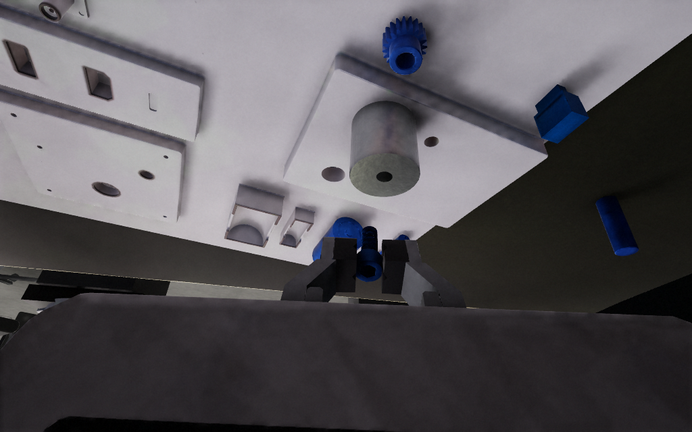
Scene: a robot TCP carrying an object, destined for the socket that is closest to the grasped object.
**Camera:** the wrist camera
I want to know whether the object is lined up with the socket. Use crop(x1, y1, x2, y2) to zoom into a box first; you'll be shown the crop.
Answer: crop(300, 160, 470, 330)
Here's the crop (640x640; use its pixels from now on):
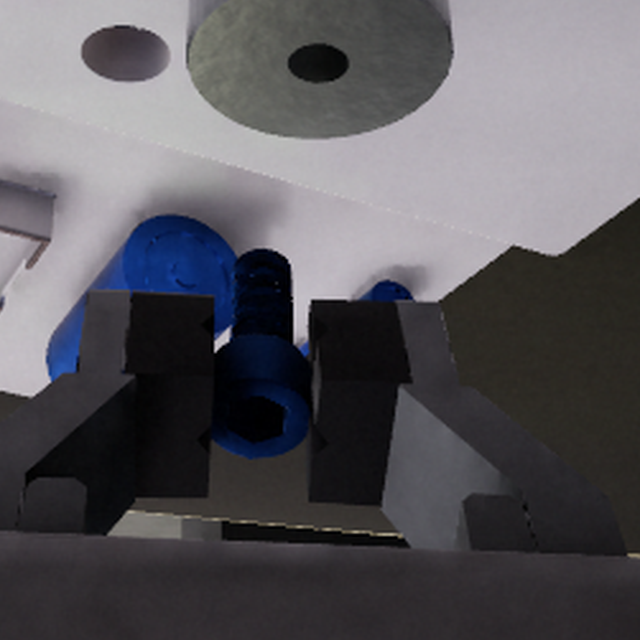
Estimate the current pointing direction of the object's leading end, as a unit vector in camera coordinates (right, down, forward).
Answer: [0.07, -0.57, 0.82]
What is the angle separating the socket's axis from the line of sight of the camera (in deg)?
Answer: 51.3
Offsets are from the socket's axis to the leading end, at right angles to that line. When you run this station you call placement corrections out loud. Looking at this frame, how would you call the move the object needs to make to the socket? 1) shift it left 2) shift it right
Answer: 2
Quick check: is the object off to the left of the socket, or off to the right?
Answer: It's off to the left.
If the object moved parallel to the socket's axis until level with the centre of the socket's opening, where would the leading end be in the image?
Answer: (263, 53)
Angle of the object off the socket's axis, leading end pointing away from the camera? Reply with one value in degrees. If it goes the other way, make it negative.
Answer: 23.1
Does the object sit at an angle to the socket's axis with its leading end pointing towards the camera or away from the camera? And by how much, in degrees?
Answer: 23.1 deg away
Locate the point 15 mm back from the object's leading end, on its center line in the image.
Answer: (259, 344)
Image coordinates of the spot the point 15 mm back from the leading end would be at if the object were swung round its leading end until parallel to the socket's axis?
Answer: (261, 374)
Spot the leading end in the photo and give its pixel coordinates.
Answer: (261, 270)
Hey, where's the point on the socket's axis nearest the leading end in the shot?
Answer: (323, 279)
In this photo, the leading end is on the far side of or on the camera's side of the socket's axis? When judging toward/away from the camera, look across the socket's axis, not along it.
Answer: camera's side
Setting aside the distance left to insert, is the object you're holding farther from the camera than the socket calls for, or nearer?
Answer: Nearer
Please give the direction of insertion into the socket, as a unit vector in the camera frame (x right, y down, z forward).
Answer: [0.04, -0.84, 0.53]
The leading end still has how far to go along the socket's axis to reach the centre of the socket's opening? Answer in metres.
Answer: 0.0361 m
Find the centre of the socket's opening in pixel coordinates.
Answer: (318, 63)
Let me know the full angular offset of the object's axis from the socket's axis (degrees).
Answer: 23.1
